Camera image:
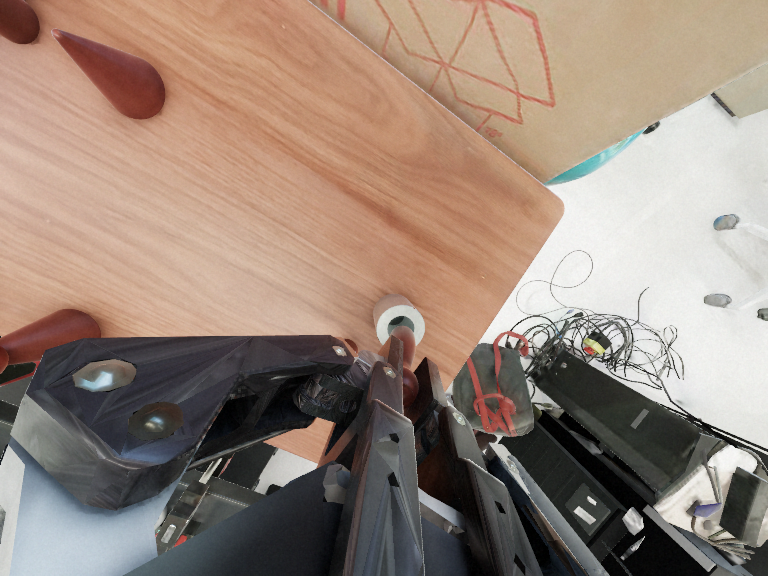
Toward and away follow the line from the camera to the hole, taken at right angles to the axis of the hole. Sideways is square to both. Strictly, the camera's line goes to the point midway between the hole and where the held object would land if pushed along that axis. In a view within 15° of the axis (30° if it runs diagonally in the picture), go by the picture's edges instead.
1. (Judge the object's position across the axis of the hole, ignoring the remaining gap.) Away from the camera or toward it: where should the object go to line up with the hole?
Toward it
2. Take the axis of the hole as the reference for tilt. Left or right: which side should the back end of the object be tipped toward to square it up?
Right
